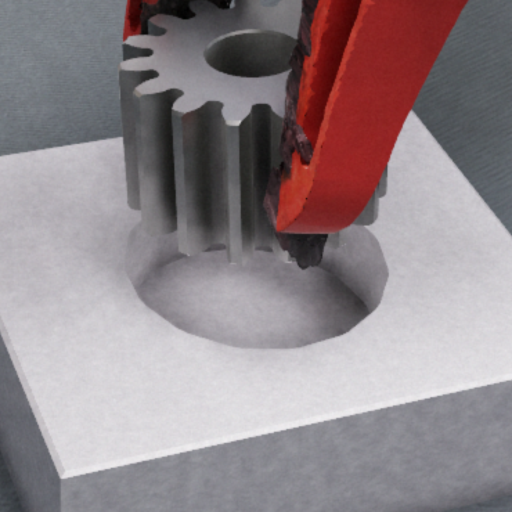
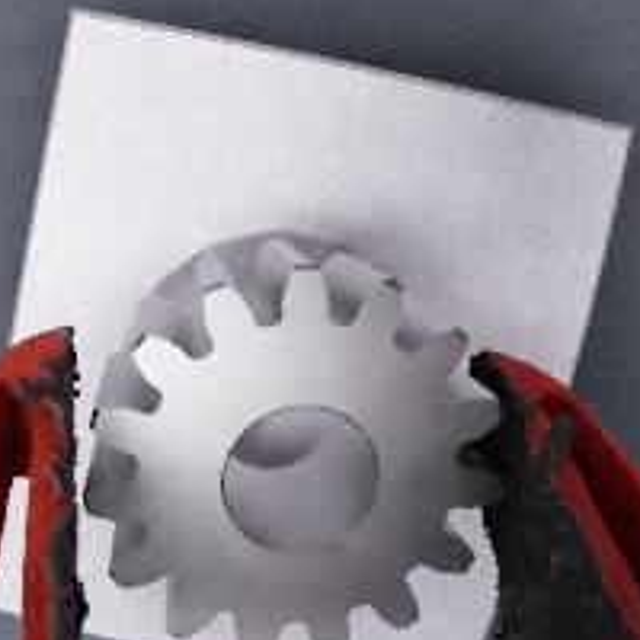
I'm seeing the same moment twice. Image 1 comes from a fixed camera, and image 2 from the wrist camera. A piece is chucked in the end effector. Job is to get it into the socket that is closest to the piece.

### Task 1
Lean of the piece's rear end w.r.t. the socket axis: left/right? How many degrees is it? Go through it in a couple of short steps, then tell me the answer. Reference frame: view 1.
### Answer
Leading end at (256, 192)
20 mm back along its center line: (254, 84)
If it were straight, that would be at (266, 89)
The difference has a component of 12.6 px left
At about 6.38 px/mm, that's 12.6 / 6.38 = 2.0 mm
Its rear end leans asin(2.0 / 20) = 6° that way, so its leading end points right
Final answer: 6 deg left
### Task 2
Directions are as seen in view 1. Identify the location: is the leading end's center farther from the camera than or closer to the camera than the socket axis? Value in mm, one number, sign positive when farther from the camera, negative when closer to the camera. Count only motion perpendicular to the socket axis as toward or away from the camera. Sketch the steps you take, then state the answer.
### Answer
View 1: leading end at (256, 192), socket at (256, 261)
View 2: leading end at (271, 411), socket at (278, 390)
Let g be the gap along the axis, d the offset away from view 1's camera, and s the offset to the right in view 1
s ≈ -1.2 mm
In view 1 it looks 11.3 mm out along the axis: 0.78 g + 0.63 d = 11.3
In view 2 it looks -0.9 mm across the axis (right is positive): 0.76 d - 0.65 s = -0.9
Solving: g = 16.3 mm, d = -2.2 mm
Final answer: -2.2
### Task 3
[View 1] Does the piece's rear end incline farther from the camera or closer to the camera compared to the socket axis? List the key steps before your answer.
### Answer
If it were straight, the piece would be seen about 54° from end-on
It's seen about 57° from end-on
Its rear end leans 57 - 54 = 3° farther from the camera, so its leading end points closer to the camera
Final answer: farther
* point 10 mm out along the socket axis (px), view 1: (261, 214)
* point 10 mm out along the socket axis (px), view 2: (278, 412)
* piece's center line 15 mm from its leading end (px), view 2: (287, 448)
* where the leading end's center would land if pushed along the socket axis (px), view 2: (271, 375)
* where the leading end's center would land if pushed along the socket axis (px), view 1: (248, 268)
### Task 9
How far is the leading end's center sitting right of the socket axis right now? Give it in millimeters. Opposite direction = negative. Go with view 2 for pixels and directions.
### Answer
-0.9
